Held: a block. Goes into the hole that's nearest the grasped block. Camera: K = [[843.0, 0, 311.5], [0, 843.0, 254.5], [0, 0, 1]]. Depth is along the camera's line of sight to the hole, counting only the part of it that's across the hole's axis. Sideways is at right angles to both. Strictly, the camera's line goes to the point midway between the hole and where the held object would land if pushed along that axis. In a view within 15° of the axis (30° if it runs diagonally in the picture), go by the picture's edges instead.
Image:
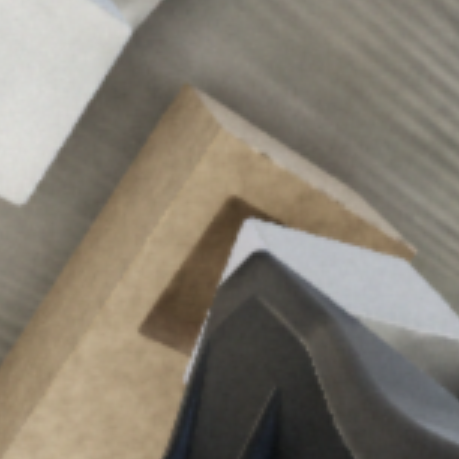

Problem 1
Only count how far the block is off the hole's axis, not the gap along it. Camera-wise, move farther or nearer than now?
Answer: Farther

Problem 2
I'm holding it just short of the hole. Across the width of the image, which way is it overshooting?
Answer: To the right.

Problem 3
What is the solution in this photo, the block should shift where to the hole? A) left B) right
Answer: A

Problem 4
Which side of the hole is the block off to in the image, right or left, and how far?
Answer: Right, 4.9 mm

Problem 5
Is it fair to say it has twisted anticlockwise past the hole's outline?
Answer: Yes

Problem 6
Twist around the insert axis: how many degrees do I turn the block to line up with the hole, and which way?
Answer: 14.2°, clockwise

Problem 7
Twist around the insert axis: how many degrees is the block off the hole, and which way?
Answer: 14.2°, counterclockwise
